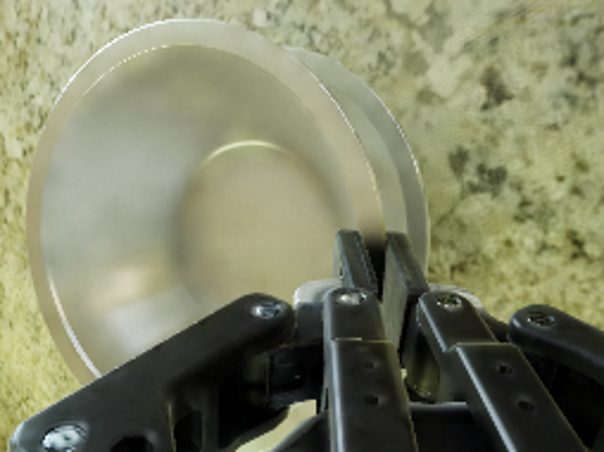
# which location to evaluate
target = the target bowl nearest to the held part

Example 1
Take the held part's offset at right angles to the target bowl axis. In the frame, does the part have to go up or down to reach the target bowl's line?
It has to go up in the frame.
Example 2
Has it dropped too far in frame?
Yes
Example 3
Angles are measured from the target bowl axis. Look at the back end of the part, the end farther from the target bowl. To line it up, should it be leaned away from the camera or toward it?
Away
